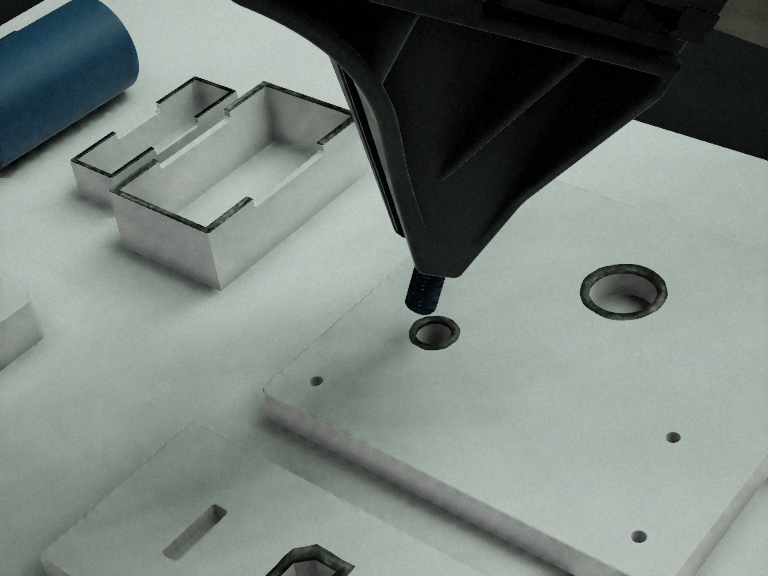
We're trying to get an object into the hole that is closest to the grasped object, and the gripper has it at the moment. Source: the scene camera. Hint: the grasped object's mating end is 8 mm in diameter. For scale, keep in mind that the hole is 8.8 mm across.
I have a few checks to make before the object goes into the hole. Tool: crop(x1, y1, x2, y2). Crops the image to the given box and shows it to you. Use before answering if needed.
crop(370, 270, 480, 380)
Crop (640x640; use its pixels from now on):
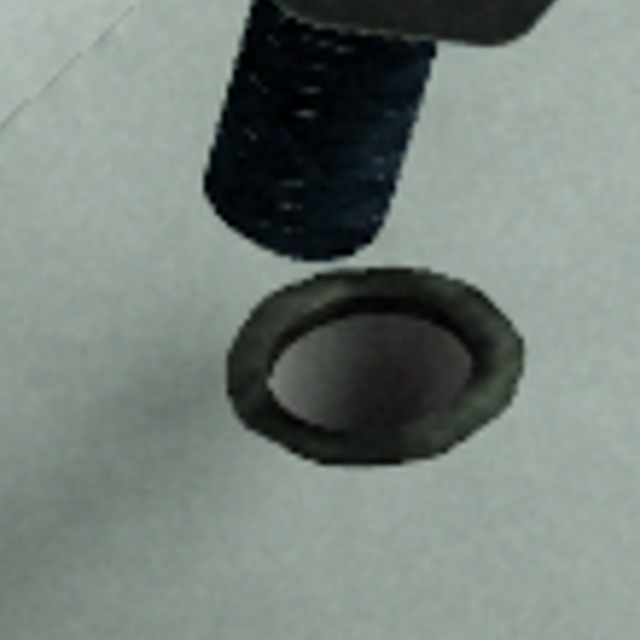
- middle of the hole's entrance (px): (369, 362)
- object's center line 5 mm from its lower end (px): (318, 117)
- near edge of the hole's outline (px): (378, 431)
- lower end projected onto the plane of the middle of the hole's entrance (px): (309, 336)
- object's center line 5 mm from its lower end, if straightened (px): (282, 113)

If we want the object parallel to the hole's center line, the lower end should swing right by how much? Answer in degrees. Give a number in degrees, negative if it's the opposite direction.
17

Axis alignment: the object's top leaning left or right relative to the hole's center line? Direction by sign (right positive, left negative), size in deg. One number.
17

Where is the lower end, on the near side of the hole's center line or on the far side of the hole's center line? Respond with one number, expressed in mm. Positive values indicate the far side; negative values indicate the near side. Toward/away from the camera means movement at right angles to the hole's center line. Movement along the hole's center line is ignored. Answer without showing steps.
2.2

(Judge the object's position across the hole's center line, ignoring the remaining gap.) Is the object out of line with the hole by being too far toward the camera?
No
